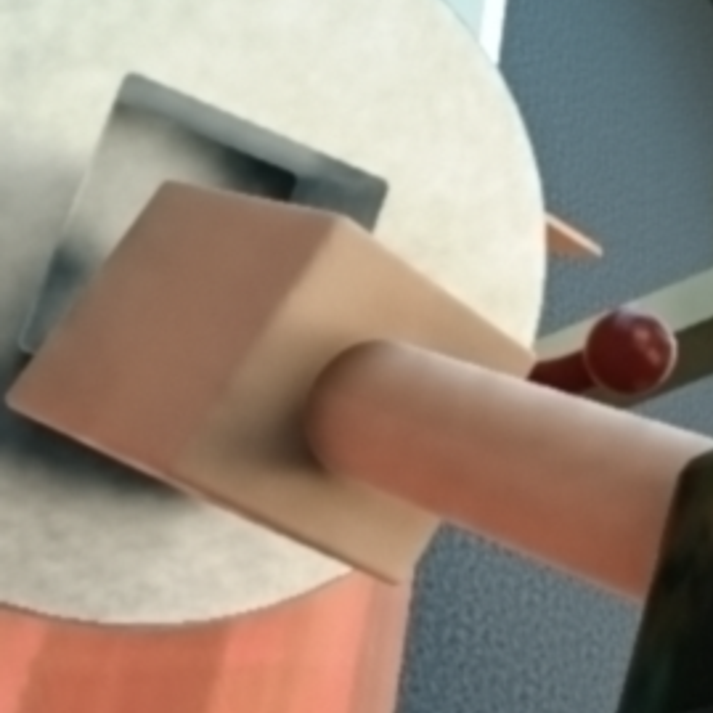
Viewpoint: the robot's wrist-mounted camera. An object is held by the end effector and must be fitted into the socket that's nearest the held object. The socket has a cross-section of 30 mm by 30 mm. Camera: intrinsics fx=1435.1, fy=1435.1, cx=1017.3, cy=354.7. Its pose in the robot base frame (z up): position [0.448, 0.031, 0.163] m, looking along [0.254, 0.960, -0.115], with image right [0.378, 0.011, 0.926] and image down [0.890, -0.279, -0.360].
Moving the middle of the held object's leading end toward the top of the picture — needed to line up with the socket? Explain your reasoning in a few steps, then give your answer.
Leading end at (198, 350), socket at (220, 257)
Gap along the axis ≈ 3.5 mm
Pushed straight in, it lands at (183, 346)
Its miss has a component of 94.7 px toward the bottom of the picture
Scale that way ≈ 9.35 px/mm
Offset = 94.7 / 9.35 = 10.1 mm
So: Yes
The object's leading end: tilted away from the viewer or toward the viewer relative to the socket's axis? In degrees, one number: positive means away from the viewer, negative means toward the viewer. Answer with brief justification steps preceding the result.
If it were straight, the object would be seen about 24° from end-on
It's seen about 28° from end-on
Its tail end leans 28 - 24 = 4° away from the viewer, so its leading end points toward the viewer
So: -4
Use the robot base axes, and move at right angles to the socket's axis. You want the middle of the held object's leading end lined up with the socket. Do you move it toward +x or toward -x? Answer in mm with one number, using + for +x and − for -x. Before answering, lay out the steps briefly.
Move toward the bottom of the picture ≈ -10.1 mm, along [0.77, -0.35, -0.53]
Move away from the viewer ≈ 1.4 mm, along [0.59, 0.71, 0.38]
x: -10.1 × 0.77 + 1.4 × 0.59 = -7.0 mm
So: -7.0
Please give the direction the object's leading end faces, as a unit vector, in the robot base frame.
[-0.32, 0.57, -0.76]
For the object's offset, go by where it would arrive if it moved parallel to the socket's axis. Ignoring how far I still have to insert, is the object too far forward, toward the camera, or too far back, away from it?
It's too far forward.
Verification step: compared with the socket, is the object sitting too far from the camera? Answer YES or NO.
NO
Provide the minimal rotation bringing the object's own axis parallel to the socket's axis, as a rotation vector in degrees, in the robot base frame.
[2, -3, -3]
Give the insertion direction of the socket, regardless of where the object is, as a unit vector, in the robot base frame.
[-0.25, 0.61, -0.76]
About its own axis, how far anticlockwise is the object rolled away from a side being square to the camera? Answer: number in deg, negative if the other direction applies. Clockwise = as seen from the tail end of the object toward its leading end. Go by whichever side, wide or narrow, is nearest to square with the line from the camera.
-11
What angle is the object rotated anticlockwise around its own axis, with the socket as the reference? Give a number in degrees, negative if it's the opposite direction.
-13
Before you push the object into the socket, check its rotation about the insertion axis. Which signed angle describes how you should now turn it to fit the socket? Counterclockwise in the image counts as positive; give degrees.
+13°
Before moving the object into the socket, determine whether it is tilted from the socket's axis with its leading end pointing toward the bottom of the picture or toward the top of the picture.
Up
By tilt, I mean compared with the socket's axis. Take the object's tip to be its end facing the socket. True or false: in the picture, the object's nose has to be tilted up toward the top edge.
False
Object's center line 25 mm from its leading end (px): (328, 394)
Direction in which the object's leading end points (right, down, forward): [-0.81, -0.17, 0.56]
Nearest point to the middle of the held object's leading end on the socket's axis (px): (235, 260)
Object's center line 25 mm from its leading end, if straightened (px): (314, 380)
